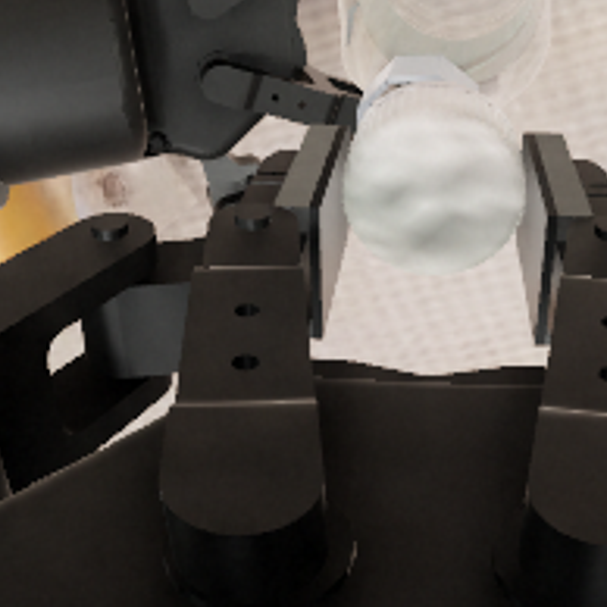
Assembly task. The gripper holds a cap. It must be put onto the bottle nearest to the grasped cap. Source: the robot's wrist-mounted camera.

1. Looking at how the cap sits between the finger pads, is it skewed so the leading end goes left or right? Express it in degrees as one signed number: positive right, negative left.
0
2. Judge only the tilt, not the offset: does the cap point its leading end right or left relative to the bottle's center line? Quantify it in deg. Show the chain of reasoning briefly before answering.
Leading end at [435, 160]
10 mm back along its center line: [434, 182]
If it were straight, that would be at [430, 183]
The difference has a component of 3.0 px right
At about 5.71 px/mm, that's 3.0 / 5.71 = 0.5 mm
Its tail end leans asin(0.5 / 10) = 3° that way, so its leading end points left
Answer: left, 3°
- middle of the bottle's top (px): [417, 131]
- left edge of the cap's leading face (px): [352, 144]
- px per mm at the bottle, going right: 4.9
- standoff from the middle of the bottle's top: 16.8 mm
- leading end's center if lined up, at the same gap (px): [408, 166]
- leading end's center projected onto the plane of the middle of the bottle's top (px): [441, 126]
